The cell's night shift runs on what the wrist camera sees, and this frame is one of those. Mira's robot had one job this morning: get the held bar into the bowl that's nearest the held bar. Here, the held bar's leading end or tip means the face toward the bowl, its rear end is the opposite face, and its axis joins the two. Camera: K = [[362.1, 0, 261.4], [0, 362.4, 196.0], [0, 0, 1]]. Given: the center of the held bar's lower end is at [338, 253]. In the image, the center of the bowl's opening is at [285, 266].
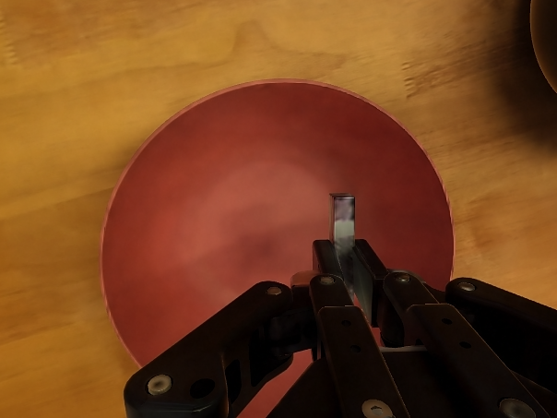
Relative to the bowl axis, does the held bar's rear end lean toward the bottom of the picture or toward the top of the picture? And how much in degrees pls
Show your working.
Leading end at [338, 253]
10 mm back along its center line: [344, 260]
If it were straight, that would be at [345, 260]
The difference has a component of 0.2 px toward the top of the picture
At about 2.19 px/mm, that's 0.2 / 2.19 = 0.1 mm
Its rear end leans asin(0.1 / 10) = 1° that way, so its leading end points toward the bottom of the picture
Answer: up, 1°
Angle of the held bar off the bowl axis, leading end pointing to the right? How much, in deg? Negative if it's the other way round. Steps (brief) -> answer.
Leading end at [338, 253]
10 mm back along its center line: [344, 260]
If it were straight, that would be at [345, 260]
The difference has a component of 1.6 px to the left
At about 2.22 px/mm, that's 1.6 / 2.22 = 0.7 mm
Its rear end leans asin(0.7 / 10) = 4° that way, so its leading end points to the right
Answer: +4
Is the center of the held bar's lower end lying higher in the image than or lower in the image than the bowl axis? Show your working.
Leading end at [338, 253], bowl at [285, 266]
Gap along the axis ≈ 3.2 mm
Pushed straight in, it lands at [336, 250]
Its miss has a component of 13.9 px toward the top of the picture
Scale that way ≈ 2.03 px/mm
Offset = 13.9 / 2.03 = 6.8 mm
Answer: higher
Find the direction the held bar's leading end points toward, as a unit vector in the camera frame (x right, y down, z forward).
[-0.02, -0.15, 0.99]
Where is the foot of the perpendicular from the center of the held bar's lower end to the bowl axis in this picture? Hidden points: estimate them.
[286, 268]
